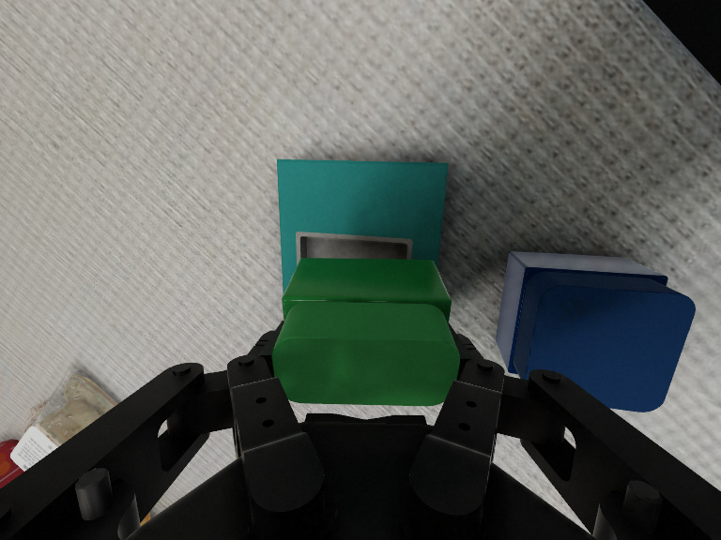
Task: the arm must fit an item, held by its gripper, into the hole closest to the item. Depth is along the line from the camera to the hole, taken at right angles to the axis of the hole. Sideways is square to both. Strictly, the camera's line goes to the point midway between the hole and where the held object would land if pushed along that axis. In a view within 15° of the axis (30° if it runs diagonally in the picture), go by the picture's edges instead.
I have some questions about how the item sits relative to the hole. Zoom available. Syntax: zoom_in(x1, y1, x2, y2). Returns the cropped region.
zoom_in(280, 170, 600, 490)
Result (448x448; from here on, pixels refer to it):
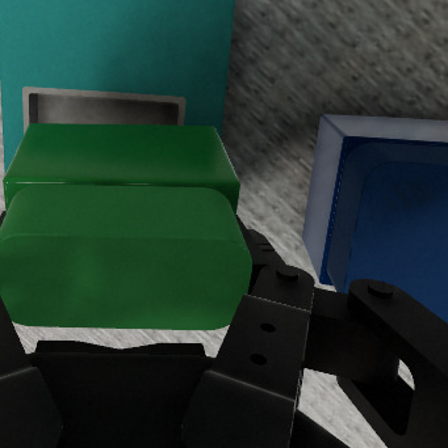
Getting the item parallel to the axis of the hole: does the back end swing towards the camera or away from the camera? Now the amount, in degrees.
2.8° towards
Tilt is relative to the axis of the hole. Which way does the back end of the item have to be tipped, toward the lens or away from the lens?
Toward the lens
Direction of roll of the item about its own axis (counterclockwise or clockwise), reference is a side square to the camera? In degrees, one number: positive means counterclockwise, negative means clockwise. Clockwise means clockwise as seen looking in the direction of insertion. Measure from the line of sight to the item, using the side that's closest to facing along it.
-0.4
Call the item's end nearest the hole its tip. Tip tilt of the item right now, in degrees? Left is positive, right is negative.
+13.1°
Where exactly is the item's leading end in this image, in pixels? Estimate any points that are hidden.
(120,203)
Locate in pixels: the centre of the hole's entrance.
(99,169)
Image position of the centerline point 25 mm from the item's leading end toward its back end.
(119,247)
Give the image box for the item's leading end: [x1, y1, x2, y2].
[27, 122, 216, 272]
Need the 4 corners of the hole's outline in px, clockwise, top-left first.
(28,92), (179,102), (168,244), (32,226)
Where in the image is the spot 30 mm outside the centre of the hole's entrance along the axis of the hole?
(81,197)
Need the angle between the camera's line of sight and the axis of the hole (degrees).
24.4
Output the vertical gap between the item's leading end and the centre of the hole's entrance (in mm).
32
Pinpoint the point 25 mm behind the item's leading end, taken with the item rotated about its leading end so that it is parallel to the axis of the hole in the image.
(105,236)
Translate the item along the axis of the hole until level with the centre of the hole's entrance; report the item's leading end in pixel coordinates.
(133,173)
